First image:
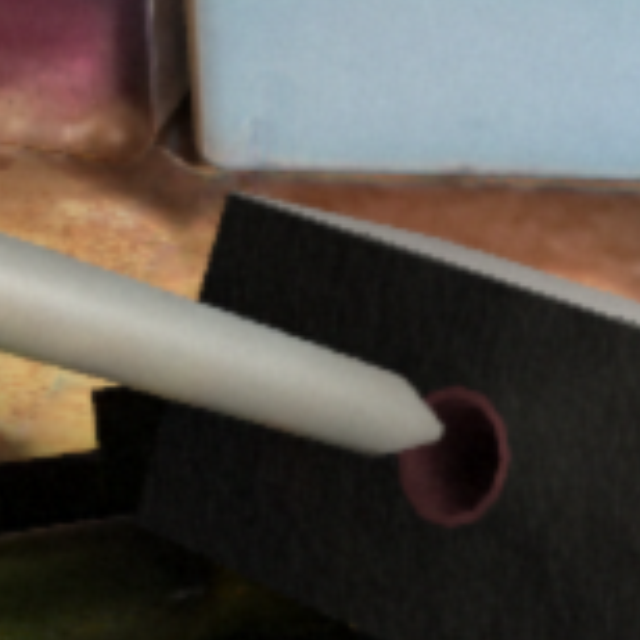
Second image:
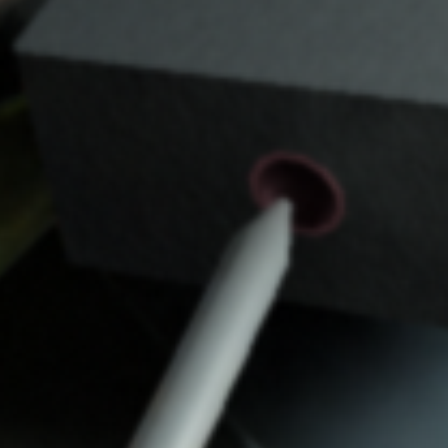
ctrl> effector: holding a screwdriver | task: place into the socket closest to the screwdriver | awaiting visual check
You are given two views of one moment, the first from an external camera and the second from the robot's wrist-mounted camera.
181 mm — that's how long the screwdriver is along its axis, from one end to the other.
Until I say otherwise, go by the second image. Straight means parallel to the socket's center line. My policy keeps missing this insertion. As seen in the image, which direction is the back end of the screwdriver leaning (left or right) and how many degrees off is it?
Right, 4.2 degrees
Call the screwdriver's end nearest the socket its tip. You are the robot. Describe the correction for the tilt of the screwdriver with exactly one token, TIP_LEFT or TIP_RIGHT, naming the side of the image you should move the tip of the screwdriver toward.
TIP_RIGHT
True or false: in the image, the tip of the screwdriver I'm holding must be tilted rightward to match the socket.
True
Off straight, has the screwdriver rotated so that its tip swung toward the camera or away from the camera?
Away from the camera
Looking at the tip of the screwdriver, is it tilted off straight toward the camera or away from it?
Away
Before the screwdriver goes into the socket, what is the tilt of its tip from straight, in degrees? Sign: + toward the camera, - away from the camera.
-11.9°
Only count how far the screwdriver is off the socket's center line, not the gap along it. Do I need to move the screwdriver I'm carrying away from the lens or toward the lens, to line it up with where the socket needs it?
I need to move it away from the lens.
